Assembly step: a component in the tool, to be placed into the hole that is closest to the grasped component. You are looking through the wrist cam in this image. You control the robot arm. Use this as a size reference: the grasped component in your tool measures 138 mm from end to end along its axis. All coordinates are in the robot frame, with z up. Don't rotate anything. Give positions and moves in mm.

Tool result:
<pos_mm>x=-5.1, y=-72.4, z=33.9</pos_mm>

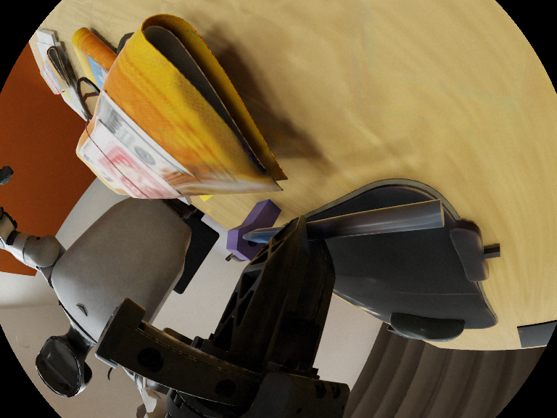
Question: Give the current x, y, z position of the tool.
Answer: x=-5.1, y=-72.4, z=33.9
